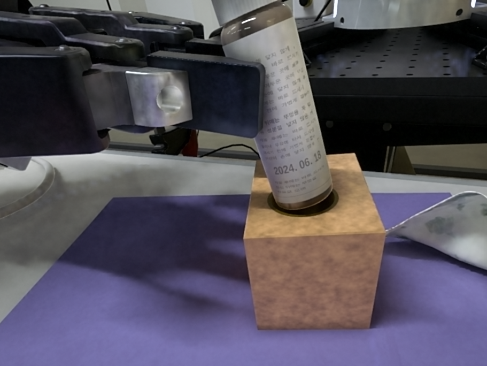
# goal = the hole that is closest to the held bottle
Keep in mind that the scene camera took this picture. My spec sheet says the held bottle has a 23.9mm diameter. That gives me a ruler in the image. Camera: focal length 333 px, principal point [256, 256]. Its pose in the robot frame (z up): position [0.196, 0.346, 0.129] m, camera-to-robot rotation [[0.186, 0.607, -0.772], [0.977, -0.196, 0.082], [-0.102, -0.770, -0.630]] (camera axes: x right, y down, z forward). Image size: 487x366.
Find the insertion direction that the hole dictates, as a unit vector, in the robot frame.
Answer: [0.00, 0.00, -1.00]
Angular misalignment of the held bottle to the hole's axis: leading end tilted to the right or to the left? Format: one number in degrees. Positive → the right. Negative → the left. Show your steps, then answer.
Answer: Leading end at [304, 196]
50 mm back along its center line: [266, 63]
If it were straight, that would be at [303, 55]
The difference has a component of 37.4 px to the left
At about 3.12 px/mm, that's 37.4 / 3.12 = 12.0 mm
Its rear end leans asin(12.0 / 50) = 14° that way, so its leading end points to the right
=> 14
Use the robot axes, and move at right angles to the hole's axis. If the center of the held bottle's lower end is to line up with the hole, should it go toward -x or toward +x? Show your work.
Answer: Move to the right ≈ -0.9 mm, along [0.29, 0.96, 0.00]
Move away from the viewer ≈ 3.2 mm, along [-0.96, 0.29, 0.00]
x: -0.9 × 0.29 + 3.2 × -0.96 = -3.3 mm
=> -x
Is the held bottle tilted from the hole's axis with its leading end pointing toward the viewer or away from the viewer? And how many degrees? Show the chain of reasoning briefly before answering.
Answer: If it were straight, the held bottle would be seen about 61° from end-on
It's seen about 65° from end-on
Its rear end leans 65 - 61 = 4° away from the viewer, so its leading end points toward the viewer
=> Toward, 4 degrees
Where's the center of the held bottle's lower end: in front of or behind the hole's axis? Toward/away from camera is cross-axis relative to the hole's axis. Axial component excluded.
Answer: In front
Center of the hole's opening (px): [302, 197]
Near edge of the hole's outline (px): [302, 215]
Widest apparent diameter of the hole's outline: 64 px
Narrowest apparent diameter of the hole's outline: 32 px
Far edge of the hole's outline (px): [302, 182]
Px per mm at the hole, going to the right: 2.4
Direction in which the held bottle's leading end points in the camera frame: [0.33, 0.78, 0.53]
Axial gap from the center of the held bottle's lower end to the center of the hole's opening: 2.5 mm
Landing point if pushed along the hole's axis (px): [304, 201]
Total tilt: 14 degrees
